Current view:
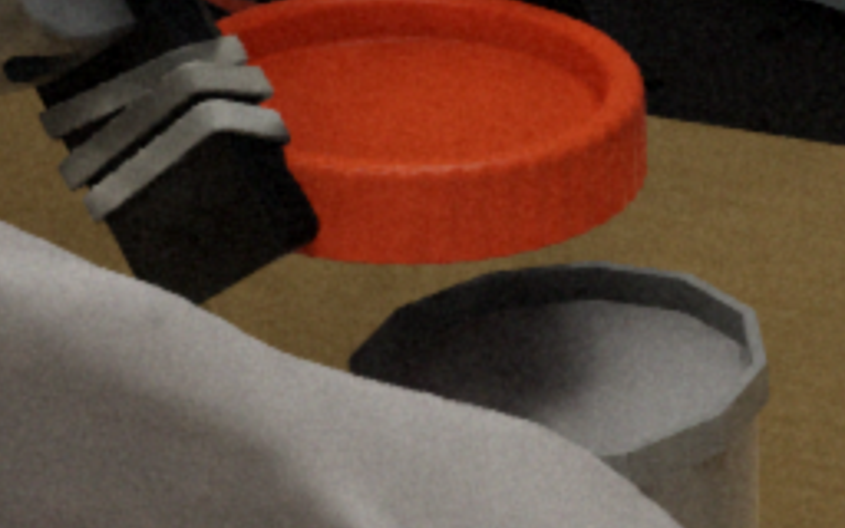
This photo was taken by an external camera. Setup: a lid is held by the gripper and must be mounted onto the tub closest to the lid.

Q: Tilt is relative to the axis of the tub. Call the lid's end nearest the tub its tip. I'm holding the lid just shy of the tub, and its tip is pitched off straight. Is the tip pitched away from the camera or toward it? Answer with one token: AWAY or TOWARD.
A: TOWARD

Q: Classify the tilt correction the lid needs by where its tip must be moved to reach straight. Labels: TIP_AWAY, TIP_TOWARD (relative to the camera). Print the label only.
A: TIP_AWAY

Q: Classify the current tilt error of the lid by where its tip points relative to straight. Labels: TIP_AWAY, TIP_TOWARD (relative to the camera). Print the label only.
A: TIP_TOWARD

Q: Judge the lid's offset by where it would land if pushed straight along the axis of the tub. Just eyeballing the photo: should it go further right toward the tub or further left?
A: It should go further right.

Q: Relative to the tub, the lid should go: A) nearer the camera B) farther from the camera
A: A

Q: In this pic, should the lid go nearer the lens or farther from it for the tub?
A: Nearer

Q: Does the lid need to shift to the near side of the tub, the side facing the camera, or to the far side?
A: near

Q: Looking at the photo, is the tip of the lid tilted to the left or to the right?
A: To the left.
